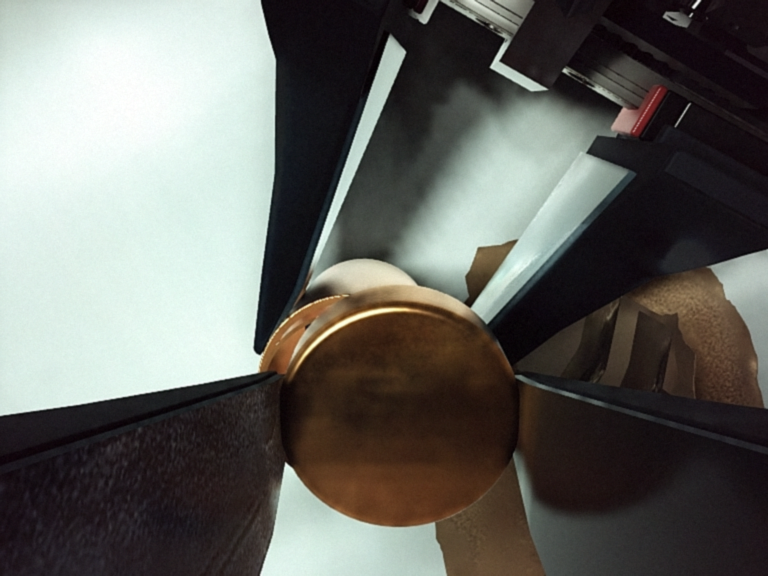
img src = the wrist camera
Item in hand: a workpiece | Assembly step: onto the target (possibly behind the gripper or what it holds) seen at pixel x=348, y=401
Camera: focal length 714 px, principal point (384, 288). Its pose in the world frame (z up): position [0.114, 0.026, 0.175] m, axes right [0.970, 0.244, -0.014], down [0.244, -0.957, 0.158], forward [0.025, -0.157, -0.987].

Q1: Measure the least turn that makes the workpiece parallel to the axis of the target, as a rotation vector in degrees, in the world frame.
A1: [-5, -2, 0]

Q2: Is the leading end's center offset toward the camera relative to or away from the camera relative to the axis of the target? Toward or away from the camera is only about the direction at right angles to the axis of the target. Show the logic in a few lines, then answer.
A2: Leading end at (398, 392), target at (348, 401)
Gap along the axis ≈ 10.8 mm
Pushed straight on, it lands at (397, 372)
Its miss has a component of 33.6 px toward the camera
Scale that way ≈ 5.85 px/mm
Offset = 33.6 / 5.85 = 5.7 mm
=> toward

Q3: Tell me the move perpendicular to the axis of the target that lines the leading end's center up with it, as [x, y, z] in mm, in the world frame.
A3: [-6.6, -6.8, 0.0]

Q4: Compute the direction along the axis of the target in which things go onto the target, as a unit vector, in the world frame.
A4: [0.00, 0.00, -1.00]

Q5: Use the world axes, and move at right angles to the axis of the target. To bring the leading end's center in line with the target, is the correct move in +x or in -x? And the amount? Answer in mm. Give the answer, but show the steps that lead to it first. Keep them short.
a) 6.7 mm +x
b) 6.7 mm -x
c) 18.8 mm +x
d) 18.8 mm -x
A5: Move right ≈ -7.6 mm, along [0.99, 0.15, 0.00]
Move away from the camera ≈ 5.7 mm, along [0.15, -0.99, 0.00]
x: -7.6 × 0.99 + 5.7 × 0.15 = -6.7 mm
=> b

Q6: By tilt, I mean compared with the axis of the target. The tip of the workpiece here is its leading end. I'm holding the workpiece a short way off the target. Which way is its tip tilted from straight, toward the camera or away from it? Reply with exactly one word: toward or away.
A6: toward
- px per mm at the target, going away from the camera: 5.8
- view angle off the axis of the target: 18 deg
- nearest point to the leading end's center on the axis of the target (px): (344, 423)
